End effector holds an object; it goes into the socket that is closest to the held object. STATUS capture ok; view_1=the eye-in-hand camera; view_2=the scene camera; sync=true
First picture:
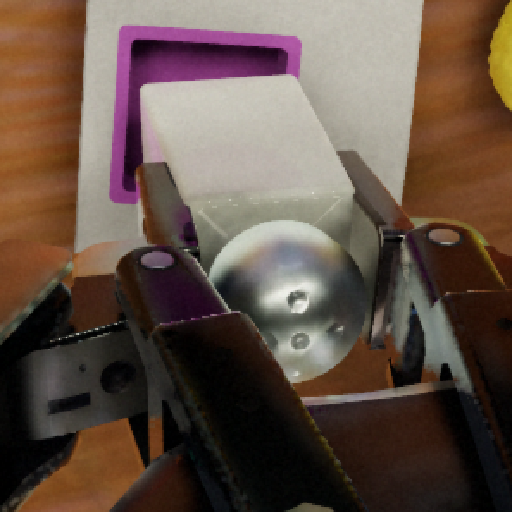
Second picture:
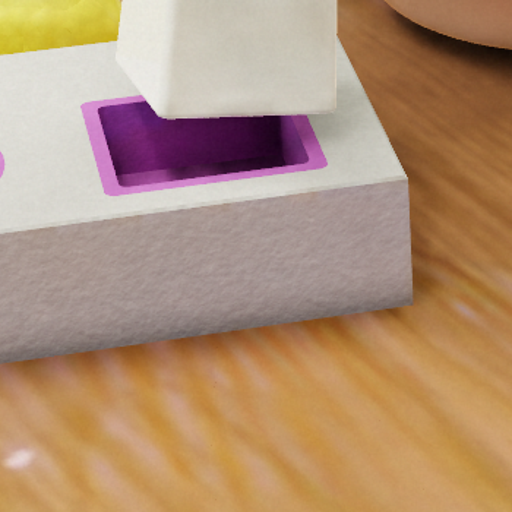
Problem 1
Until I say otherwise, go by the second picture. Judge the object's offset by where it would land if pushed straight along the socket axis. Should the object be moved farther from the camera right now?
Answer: No

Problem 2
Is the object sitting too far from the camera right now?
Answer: Yes

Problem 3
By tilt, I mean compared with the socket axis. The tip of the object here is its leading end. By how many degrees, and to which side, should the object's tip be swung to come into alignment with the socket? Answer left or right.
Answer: 8 degrees, right

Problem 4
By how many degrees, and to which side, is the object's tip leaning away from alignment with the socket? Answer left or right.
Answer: 8 degrees, left

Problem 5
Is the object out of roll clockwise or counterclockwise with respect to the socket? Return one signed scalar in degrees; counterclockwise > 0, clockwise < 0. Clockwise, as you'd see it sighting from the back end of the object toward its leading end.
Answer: 7

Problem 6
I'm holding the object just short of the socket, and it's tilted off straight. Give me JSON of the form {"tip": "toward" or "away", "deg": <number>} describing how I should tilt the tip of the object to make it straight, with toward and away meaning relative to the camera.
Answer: {"tip": "away", "deg": 6}

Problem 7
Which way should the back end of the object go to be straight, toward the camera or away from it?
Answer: Toward the camera, by 6°.
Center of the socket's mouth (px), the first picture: (204, 120)
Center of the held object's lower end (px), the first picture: (219, 152)
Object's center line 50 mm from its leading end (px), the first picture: (264, 254)
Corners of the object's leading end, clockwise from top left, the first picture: (138, 83), (295, 72), (294, 215), (146, 227)
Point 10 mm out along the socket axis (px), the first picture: (207, 128)
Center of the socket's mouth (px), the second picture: (201, 134)
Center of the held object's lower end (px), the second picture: (223, 87)
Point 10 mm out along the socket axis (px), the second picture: (197, 86)
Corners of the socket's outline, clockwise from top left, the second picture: (96, 107), (277, 84), (311, 162), (119, 188)
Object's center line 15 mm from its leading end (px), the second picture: (228, 12)
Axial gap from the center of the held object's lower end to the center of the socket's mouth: 7.6 mm
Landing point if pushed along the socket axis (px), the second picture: (226, 123)
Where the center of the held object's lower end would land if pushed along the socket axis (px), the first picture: (217, 145)

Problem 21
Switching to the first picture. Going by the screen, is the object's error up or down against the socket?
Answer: The error is down on the screen.

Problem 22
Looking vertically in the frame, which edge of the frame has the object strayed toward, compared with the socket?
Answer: The bottom edge

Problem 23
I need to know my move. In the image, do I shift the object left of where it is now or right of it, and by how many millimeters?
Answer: Left of it, 3.1 mm

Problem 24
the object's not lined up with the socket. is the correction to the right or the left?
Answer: to the left
